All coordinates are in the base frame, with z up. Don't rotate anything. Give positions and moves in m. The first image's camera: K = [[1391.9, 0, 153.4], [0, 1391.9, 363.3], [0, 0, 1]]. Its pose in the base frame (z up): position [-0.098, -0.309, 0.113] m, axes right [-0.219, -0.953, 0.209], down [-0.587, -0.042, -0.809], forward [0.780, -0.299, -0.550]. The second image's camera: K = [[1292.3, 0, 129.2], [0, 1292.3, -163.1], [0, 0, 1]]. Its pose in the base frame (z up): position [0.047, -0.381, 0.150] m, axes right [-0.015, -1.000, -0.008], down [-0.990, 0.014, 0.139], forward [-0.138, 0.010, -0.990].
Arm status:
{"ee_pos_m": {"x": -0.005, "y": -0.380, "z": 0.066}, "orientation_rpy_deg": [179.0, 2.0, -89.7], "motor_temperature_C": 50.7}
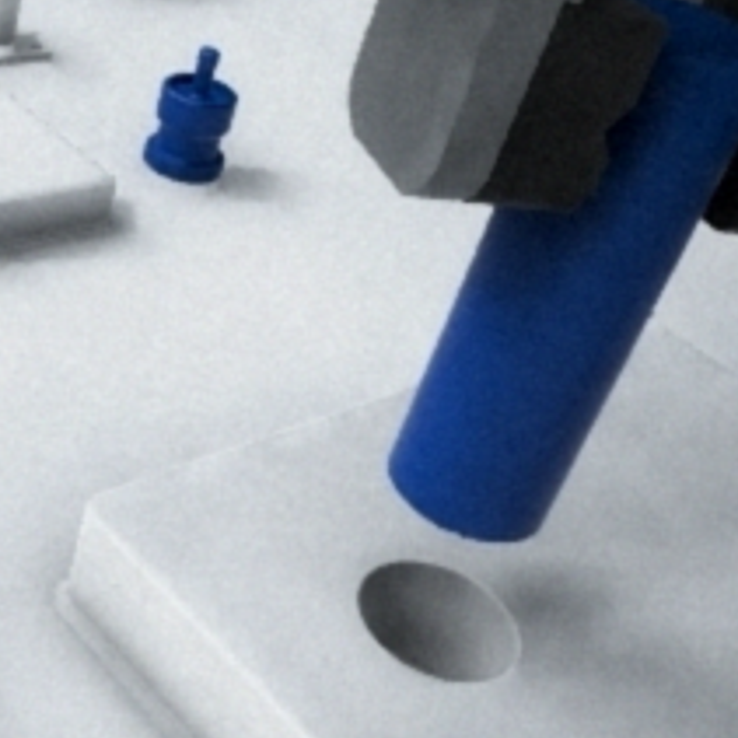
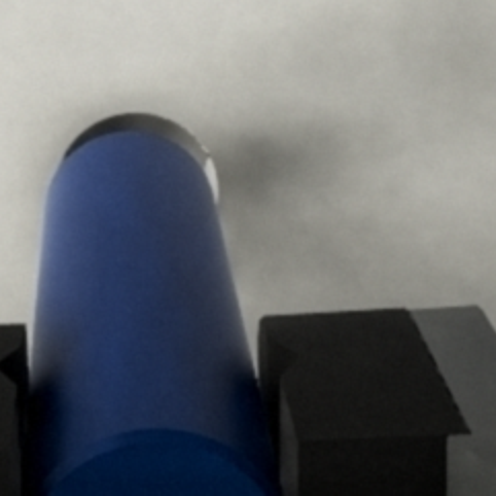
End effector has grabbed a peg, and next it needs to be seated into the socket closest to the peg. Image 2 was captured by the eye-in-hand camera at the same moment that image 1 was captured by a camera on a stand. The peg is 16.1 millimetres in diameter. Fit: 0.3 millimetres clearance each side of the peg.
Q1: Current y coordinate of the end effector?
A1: -0.380
